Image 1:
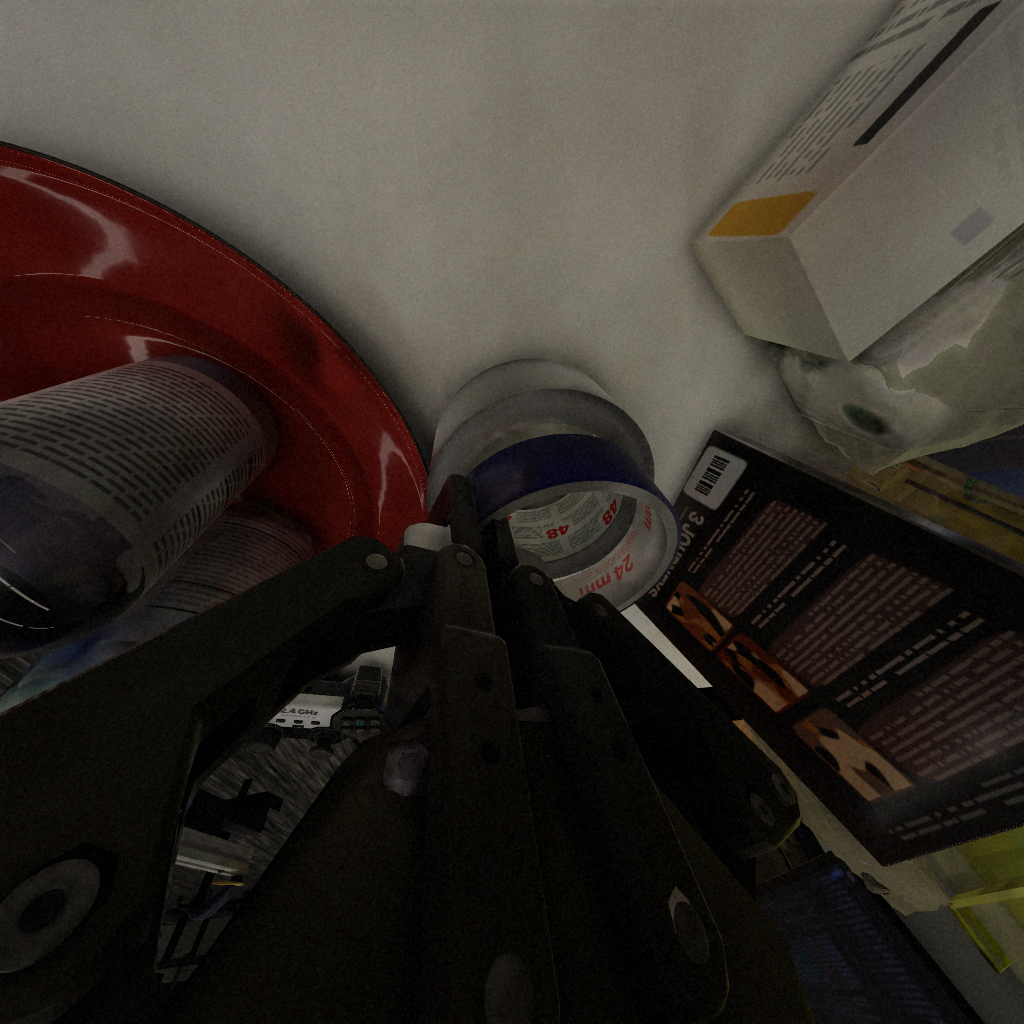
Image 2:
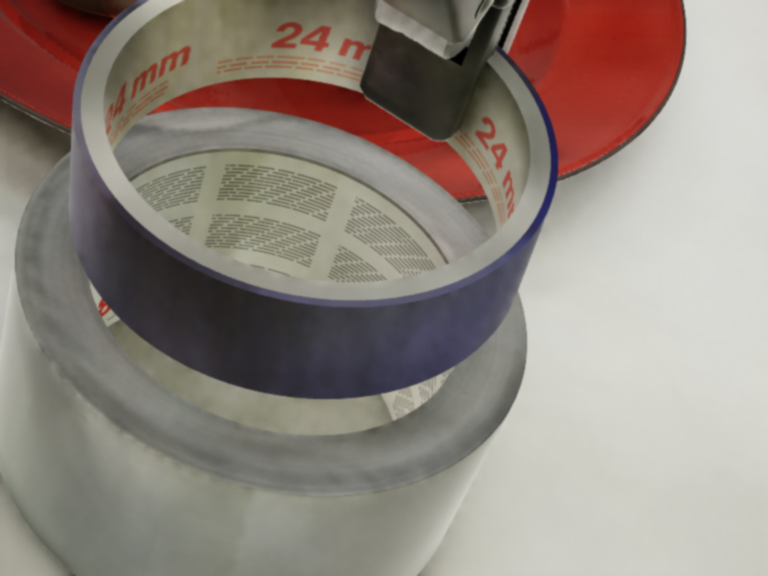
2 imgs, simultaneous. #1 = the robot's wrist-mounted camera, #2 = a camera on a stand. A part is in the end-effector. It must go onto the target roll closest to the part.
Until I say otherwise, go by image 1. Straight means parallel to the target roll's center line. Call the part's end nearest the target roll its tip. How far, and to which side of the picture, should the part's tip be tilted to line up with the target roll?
2.1° to the right
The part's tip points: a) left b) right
a
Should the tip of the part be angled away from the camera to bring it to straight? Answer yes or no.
yes
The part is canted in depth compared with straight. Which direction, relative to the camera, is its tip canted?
Toward the camera
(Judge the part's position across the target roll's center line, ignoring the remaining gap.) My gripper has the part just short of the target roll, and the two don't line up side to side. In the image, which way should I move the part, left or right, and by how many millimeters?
Right, 1.0 mm
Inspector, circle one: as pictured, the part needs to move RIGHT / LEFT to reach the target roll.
Right
